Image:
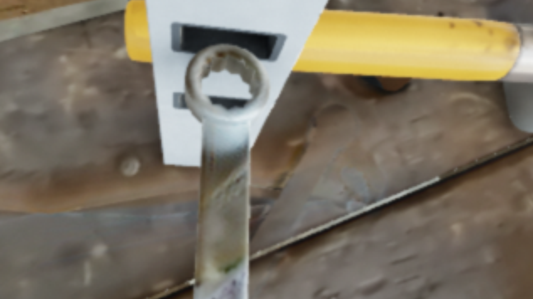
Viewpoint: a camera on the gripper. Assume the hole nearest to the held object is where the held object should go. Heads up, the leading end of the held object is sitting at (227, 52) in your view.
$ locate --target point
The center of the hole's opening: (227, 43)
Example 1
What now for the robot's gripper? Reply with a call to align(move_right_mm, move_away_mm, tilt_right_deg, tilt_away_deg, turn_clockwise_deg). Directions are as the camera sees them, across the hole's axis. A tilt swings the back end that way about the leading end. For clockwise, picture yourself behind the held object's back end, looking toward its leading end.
align(-0.1, -3.5, 1, 1, -1)
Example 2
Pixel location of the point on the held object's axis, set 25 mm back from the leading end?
(222, 138)
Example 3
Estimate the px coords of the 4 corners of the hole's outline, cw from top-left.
(179, 25), (278, 36), (269, 59), (179, 50)
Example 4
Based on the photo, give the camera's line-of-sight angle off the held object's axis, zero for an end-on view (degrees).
56
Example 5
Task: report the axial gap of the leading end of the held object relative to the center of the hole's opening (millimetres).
0.3
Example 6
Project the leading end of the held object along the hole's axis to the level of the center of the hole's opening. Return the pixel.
(227, 51)
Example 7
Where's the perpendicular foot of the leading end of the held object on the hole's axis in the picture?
(227, 44)
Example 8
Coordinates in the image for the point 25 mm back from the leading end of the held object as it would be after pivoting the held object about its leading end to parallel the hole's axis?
(223, 138)
